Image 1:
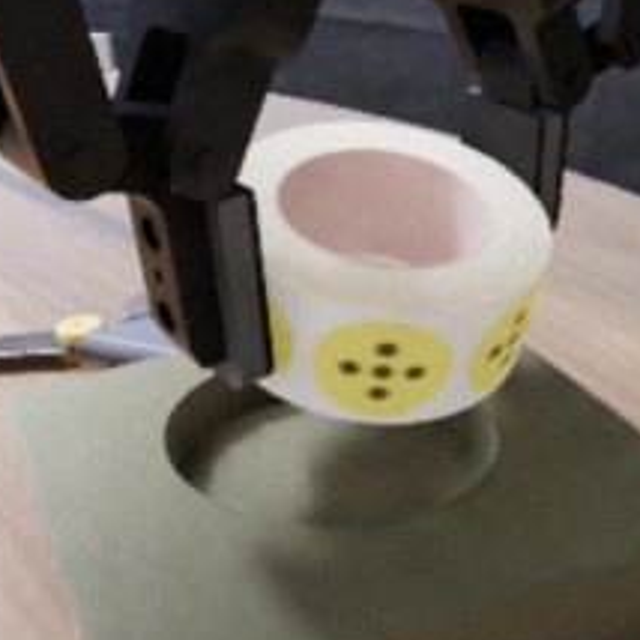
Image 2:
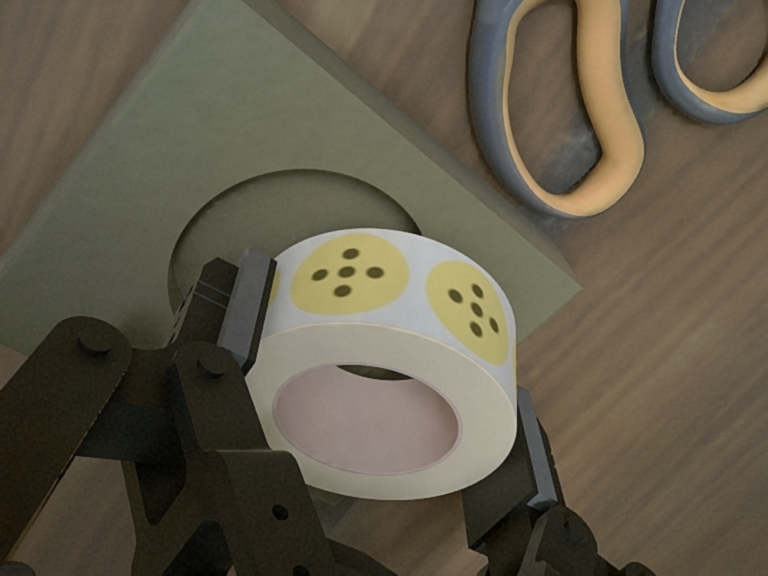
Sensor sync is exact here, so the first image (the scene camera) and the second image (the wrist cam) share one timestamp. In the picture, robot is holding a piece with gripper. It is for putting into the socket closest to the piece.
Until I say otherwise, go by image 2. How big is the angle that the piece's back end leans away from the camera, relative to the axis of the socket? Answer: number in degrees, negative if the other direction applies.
10
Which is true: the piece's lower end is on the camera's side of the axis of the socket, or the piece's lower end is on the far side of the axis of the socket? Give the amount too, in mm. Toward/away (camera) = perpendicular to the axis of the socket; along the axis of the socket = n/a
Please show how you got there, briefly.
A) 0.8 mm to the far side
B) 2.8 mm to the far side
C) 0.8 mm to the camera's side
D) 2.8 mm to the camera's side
Image 2: leading end at [381, 328], socket at [303, 289]
Image 1: leading end at [367, 310], socket at [330, 423]
Let g be the gap along the axis, d the offset away from image 2's camera, and s the offset to the right in image 2
s ≈ 17.6 mm
In image 2 it looks 11.1 mm out along the axis: 0.56 g + 0.83 d - 0.07 s = 11.1
In image 1 it looks 23.8 mm out along the axis: 0.86 g - 0.14 d + 0.5 s = 23.8
Solving: g = 17.9 mm, d = 2.8 mm
Answer: B
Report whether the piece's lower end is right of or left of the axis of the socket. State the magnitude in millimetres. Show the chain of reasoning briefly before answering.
Leading end at [381, 328], socket at [303, 289]
Gap along the axis ≈ 18.0 mm
Pushed straight in, it lands at [372, 287]
Its miss has a component of 68.4 px right
Scale that way ≈ 3.89 px/mm
Offset = 68.4 / 3.89 = 17.6 mm
Answer: 17.6 mm right
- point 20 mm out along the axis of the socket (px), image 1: [331, 334]
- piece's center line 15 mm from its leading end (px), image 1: [376, 254]
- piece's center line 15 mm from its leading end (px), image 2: [373, 378]
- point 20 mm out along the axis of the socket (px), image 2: [307, 336]
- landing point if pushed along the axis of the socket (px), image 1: [365, 385]
